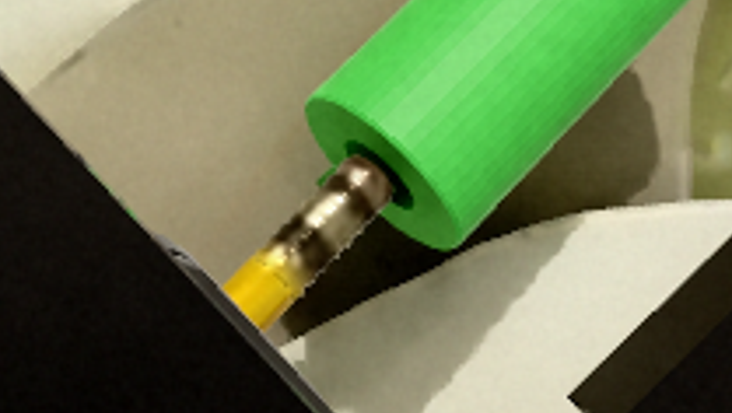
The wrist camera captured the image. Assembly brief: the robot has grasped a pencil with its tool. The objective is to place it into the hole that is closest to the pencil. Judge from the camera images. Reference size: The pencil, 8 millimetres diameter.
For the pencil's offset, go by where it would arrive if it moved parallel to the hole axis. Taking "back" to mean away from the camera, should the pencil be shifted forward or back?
back

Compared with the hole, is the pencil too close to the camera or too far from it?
Too close
